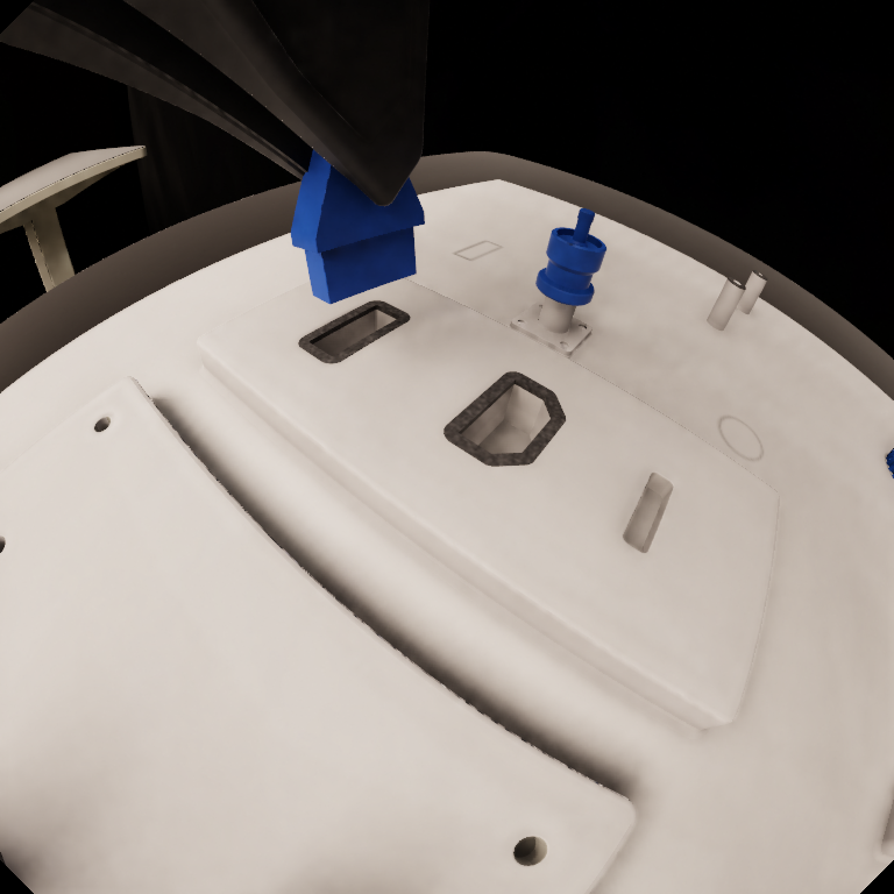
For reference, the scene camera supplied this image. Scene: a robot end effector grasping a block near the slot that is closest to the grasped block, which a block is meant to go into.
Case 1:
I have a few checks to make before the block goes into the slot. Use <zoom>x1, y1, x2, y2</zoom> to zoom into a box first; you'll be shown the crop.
<zoom>210, 180, 550, 520</zoom>
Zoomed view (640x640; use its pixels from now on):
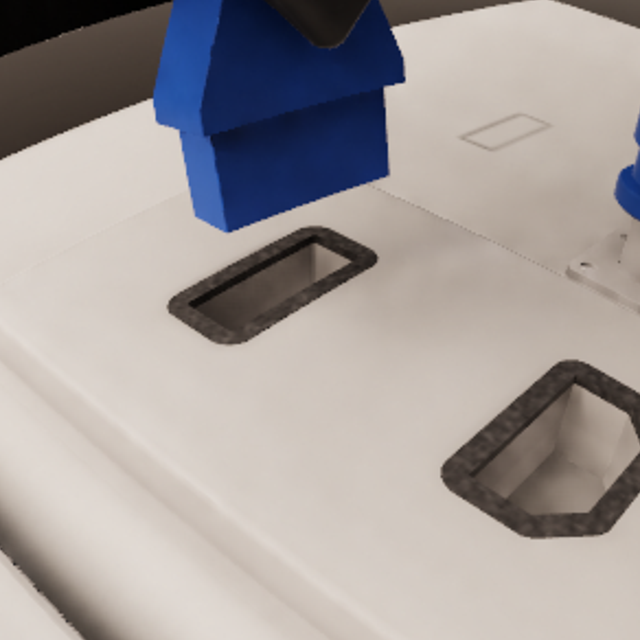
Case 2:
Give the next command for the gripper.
Swing the block's tail end 7° right and 8° towards the camera, pivoting on its leading end. Roll it 11° counterclockwise, as seen from its tail end. Shift the block 1.9 mm left and 3.9 mm away from the camera. Then slide it straight in.
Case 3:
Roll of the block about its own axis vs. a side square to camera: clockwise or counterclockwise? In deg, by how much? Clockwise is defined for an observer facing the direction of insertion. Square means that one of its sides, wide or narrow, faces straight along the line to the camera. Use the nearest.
30° counterclockwise
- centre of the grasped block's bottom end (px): (294, 194)
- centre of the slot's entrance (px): (276, 278)
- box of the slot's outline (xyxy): [185, 233, 361, 332]
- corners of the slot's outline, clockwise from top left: (185, 303), (314, 233), (361, 257), (231, 332)
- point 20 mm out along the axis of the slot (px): (274, 107)
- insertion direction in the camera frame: [-0.12, 0.64, 0.76]
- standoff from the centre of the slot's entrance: 12.5 mm
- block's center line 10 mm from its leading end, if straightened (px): (295, 97)
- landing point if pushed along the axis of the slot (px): (294, 298)
